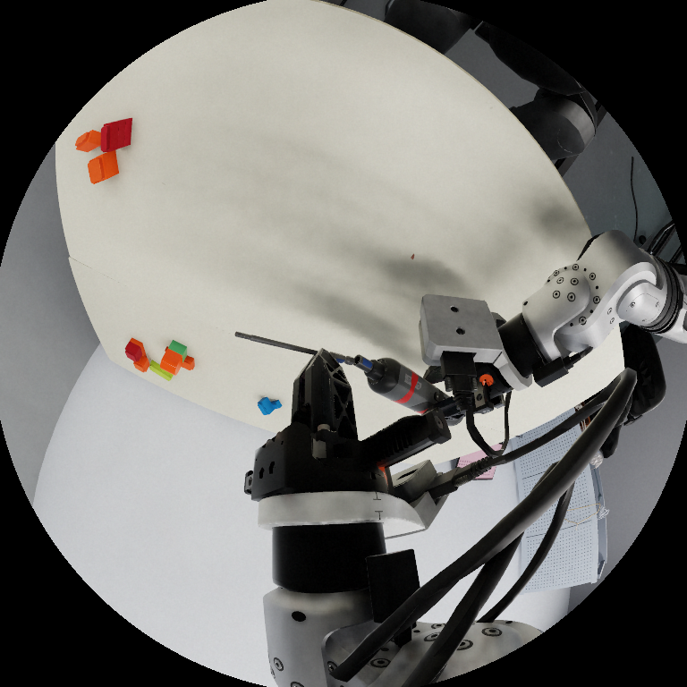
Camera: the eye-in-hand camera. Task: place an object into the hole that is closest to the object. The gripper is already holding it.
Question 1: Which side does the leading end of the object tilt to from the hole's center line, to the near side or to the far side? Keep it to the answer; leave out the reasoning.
Far side
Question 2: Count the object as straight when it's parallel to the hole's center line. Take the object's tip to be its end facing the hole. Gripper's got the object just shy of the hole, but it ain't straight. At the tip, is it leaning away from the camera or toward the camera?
Away
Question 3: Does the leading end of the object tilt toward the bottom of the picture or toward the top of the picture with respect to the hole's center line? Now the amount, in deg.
11° up
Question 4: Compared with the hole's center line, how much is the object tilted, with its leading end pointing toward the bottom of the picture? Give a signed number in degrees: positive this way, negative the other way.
-11
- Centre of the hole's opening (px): (356, 359)
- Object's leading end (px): (352, 361)
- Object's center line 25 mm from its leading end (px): (330, 356)
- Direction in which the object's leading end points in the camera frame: [0.66, 0.20, 0.72]
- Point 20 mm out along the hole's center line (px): (338, 349)
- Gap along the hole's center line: 3.3 mm
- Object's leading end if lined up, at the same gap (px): (353, 358)
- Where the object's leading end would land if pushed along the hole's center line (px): (355, 362)
